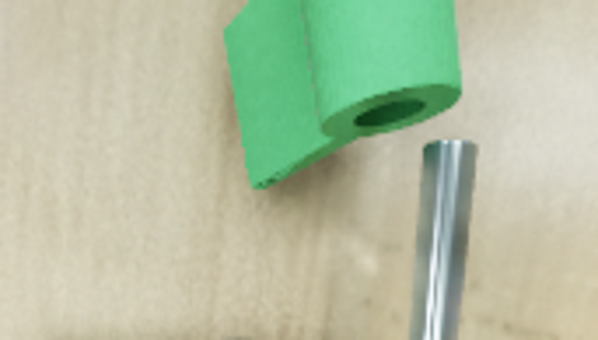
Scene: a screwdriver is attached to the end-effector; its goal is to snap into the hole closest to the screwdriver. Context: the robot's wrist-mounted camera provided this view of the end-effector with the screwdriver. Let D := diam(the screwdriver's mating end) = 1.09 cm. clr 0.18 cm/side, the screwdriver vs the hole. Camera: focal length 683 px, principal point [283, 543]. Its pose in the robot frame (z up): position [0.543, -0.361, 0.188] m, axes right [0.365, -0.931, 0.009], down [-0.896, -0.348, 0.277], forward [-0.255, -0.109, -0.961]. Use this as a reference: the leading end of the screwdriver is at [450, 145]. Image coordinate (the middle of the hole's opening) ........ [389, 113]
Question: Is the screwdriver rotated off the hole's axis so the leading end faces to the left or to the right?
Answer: Right

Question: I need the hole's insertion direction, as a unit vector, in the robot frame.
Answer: [0.85, 0.53, 0.00]

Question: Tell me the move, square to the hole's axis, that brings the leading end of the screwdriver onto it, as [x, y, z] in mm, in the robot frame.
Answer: [-5.4, 8.8, -4.2]

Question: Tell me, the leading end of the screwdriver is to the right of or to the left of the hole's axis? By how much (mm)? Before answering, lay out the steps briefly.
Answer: Leading end at [450, 145], hole at [389, 113]
Gap along the axis ≈ 8.6 mm
Pushed straight in, it lands at [445, 96]
Its miss has a component of 58.5 px to the right
Scale that way ≈ 5.29 px/mm
Offset = 58.5 / 5.29 = 11.1 mm
Answer: Right, 11.1 mm

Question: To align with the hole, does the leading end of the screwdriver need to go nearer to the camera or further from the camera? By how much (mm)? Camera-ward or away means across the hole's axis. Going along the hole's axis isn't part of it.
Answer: Can't tell exactly from this view: probably between 1.0 mm nearer and 10.0 mm further. A closer look or another angle would help.

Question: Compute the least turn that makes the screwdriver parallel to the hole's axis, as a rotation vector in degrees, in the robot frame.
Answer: [-1, 2, 12]
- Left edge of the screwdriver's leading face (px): [422, 145]
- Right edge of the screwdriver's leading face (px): [478, 144]
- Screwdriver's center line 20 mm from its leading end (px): [440, 254]
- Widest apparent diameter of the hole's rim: 75 px
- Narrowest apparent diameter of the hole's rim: 20 px
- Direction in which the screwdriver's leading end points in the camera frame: [0.02, -0.95, -0.32]
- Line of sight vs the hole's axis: 76°
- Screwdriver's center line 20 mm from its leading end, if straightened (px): [461, 252]
